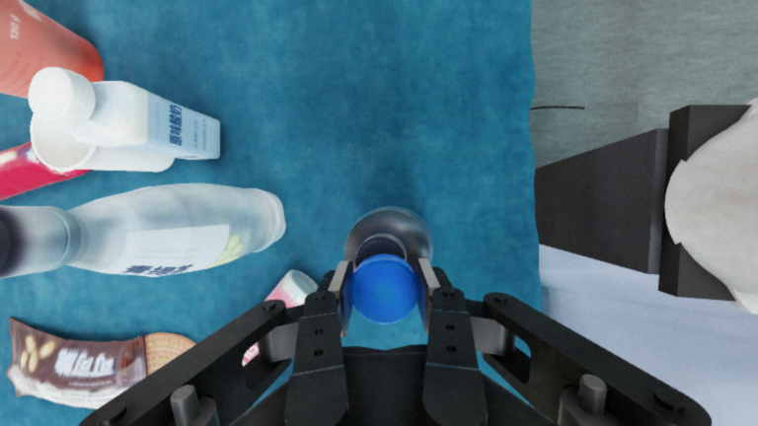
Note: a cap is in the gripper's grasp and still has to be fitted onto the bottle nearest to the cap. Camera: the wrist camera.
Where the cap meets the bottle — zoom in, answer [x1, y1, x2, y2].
[310, 220, 490, 400]
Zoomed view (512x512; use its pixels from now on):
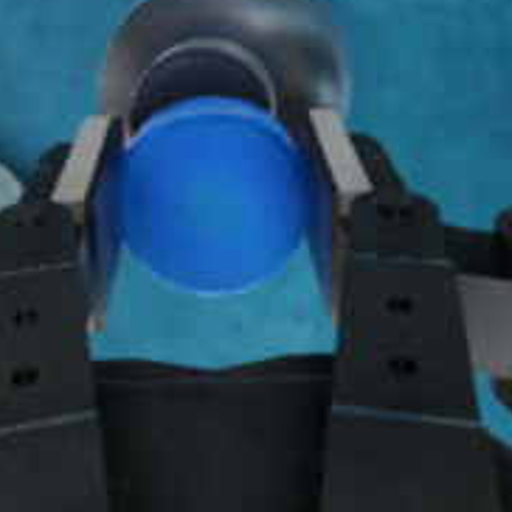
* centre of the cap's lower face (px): (211, 180)
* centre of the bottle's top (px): (198, 119)
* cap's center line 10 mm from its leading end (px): (212, 196)
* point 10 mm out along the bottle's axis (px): (191, 130)
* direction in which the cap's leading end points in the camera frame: [0.00, -0.02, 1.00]
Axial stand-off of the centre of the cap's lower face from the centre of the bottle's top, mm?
Hard to tell when looking along the axis: about 0 to 5 mm. A side view would settle it.
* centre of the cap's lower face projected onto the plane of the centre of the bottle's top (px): (212, 177)
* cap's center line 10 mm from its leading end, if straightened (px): (205, 195)
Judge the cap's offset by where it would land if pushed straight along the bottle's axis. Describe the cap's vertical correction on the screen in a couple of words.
Move it up
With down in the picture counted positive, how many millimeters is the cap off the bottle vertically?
11.1 mm
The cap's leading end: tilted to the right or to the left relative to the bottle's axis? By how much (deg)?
7° left
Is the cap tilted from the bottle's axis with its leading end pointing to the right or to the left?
left
